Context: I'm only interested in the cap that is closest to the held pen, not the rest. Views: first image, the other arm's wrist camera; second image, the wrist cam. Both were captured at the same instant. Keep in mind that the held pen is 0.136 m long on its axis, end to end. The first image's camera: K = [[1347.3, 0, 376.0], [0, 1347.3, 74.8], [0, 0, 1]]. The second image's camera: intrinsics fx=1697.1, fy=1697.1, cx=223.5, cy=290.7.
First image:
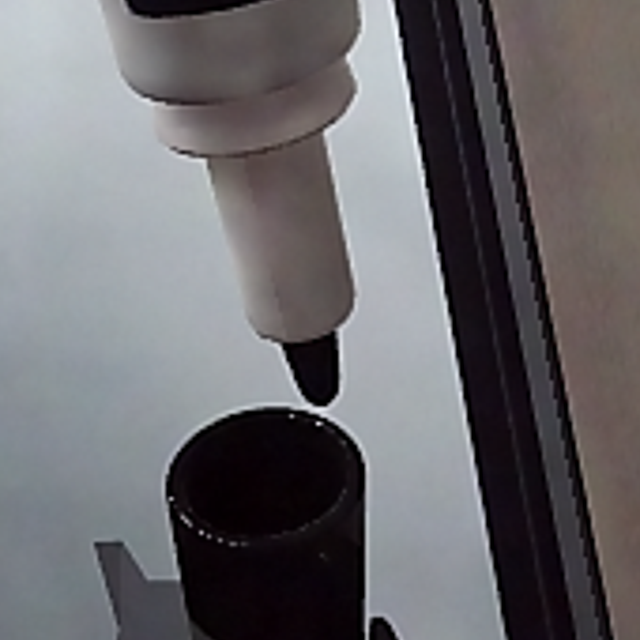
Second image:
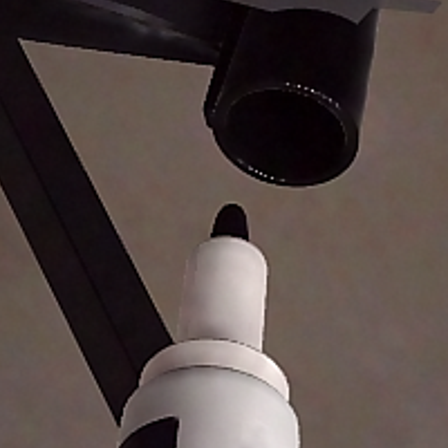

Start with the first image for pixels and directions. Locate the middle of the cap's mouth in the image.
(265, 471)
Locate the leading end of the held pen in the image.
(323, 402)
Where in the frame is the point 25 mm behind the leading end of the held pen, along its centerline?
(248, 73)
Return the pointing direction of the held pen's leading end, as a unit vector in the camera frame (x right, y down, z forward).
[0.17, 0.90, 0.40]
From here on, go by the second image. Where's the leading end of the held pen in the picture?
(232, 207)
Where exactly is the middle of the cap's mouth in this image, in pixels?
(284, 137)
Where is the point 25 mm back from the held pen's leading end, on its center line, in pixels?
(212, 408)
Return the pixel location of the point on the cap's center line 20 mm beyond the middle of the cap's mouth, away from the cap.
(244, 297)
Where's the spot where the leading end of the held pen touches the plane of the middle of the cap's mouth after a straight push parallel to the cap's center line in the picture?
(247, 153)
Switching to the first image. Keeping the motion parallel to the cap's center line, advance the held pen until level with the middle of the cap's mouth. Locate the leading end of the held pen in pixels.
(327, 482)
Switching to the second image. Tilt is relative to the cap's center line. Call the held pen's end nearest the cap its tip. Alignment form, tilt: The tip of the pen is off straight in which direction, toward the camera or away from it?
The tip is off straight by 6.5° away from the camera.
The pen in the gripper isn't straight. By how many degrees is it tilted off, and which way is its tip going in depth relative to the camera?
6.5°, tip away from the camera
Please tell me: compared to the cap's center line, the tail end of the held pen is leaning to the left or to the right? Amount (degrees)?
right, 6.2°
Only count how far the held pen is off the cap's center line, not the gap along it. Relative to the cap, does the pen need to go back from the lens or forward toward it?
Forward toward the lens, 3.5 mm.
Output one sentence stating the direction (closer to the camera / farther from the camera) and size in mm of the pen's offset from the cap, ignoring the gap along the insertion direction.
The pen is 3.5 mm farther from the camera.
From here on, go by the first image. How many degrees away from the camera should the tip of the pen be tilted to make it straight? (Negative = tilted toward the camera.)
3.5°
